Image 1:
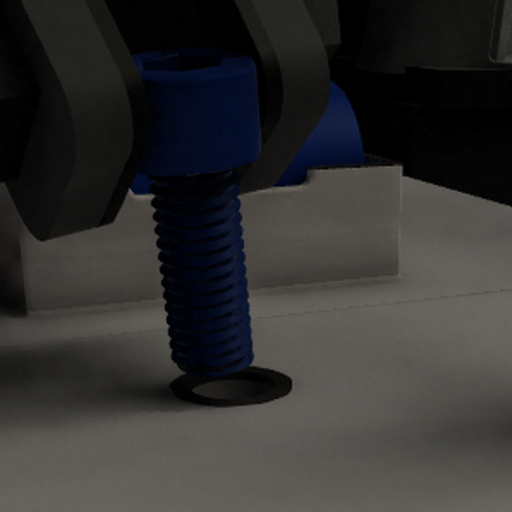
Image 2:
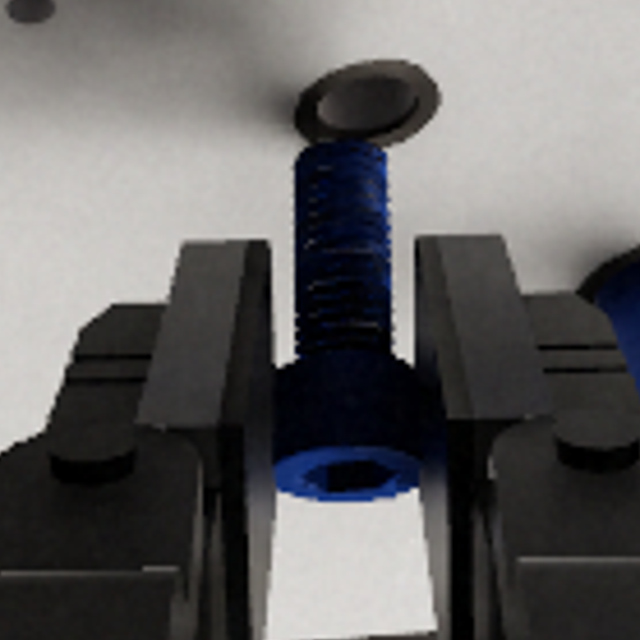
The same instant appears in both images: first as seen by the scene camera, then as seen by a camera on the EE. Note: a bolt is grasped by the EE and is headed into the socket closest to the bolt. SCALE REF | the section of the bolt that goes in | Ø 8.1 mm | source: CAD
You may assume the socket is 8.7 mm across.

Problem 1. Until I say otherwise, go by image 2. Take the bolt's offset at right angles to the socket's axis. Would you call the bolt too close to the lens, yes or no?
No

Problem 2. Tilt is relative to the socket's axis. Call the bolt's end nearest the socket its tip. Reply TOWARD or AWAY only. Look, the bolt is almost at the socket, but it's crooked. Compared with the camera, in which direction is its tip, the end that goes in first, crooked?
TOWARD

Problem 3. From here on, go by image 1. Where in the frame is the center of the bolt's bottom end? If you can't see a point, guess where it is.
(212, 358)

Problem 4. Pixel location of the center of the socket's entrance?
(232, 384)

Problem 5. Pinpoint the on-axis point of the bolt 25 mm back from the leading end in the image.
(185, 102)

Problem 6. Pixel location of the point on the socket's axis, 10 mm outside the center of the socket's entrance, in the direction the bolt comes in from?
(229, 290)

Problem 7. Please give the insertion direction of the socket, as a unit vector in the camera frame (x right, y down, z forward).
[-0.02, 0.93, 0.37]

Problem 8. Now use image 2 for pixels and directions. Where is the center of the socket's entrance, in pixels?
(367, 107)

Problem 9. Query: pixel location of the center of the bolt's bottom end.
(340, 158)

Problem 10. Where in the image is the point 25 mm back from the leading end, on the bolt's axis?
(347, 435)

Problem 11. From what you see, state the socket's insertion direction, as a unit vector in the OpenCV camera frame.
[-0.15, -0.79, 0.59]

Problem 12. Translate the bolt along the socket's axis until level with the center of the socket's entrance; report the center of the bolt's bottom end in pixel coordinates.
(333, 123)

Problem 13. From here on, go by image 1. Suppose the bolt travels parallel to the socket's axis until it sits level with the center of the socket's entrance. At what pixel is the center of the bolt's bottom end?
(214, 394)

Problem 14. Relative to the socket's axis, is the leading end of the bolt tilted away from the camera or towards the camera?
away

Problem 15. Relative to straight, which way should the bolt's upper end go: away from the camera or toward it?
Its upper end should go away from the camera.

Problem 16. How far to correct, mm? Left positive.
-1.8 mm
